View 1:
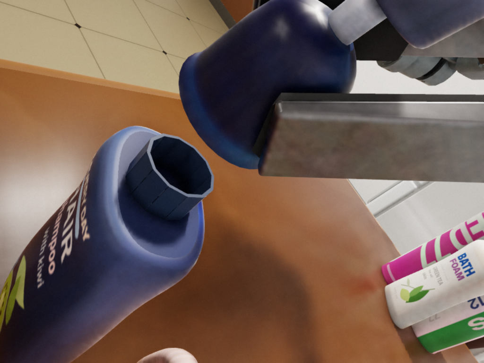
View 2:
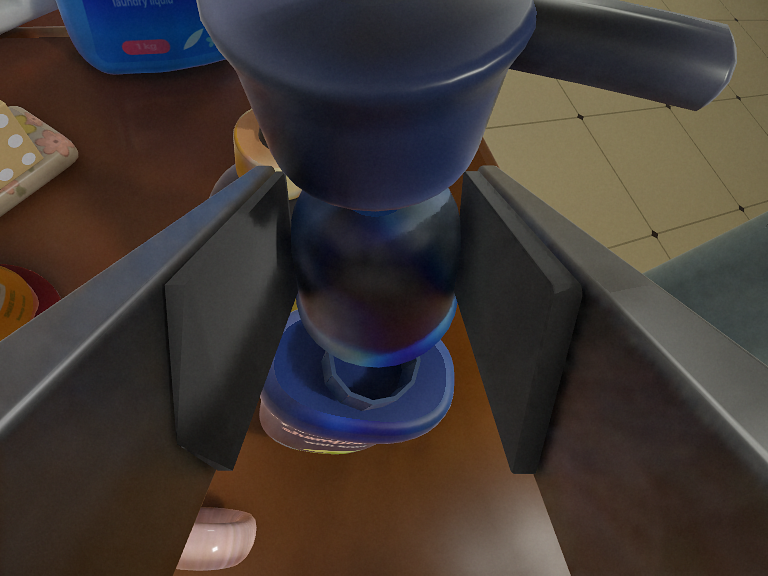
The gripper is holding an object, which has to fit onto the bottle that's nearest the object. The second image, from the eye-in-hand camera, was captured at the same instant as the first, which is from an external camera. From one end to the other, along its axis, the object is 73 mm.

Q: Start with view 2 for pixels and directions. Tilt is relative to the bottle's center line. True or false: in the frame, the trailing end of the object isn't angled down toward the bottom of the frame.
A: True
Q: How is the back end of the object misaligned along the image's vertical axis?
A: Tilted up
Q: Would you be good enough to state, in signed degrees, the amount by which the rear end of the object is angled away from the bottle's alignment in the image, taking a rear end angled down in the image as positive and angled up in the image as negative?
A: -2°
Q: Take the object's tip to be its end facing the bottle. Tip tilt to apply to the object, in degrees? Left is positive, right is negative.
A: +15°
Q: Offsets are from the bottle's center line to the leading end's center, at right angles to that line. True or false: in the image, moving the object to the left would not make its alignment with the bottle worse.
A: False
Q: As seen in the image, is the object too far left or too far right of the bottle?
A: Too far left
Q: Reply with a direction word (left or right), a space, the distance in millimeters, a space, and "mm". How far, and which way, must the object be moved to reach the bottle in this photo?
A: right 9.6 mm
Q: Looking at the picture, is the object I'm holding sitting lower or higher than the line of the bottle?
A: higher
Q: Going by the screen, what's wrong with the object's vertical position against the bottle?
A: It's high
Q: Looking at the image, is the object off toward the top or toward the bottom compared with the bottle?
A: It's off toward the top of the image.
